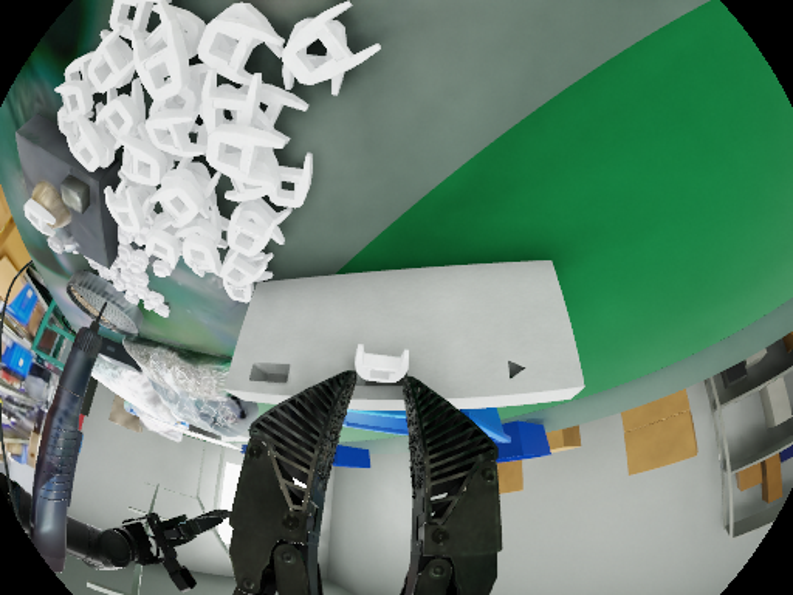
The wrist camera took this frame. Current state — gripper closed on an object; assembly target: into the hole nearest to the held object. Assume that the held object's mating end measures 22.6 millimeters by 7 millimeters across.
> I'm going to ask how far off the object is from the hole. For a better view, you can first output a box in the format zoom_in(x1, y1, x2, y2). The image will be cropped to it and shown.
zoom_in(290, 290, 450, 450)
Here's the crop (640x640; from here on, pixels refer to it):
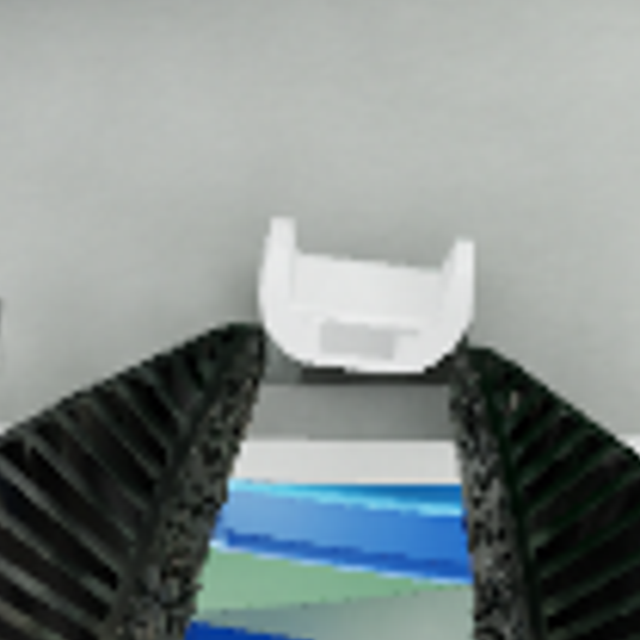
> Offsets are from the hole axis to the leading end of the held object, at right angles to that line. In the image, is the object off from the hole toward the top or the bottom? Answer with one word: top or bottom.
bottom
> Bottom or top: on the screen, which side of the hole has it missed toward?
bottom
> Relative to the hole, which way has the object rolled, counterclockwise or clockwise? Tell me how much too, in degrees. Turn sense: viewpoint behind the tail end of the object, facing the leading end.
clockwise, 2 degrees
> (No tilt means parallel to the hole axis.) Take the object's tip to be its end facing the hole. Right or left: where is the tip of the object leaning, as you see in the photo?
left
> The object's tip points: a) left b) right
a
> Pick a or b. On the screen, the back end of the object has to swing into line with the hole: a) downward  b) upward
b
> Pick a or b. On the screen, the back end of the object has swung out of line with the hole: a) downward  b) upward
a
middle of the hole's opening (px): (363, 342)
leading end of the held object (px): (356, 343)
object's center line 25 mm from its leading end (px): (368, 273)
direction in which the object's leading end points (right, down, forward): [-0.10, 0.53, 0.84]
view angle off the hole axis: 24 degrees
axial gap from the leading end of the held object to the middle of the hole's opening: 4.6 mm
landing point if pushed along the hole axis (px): (365, 356)
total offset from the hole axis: 1.9 mm
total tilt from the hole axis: 16 degrees
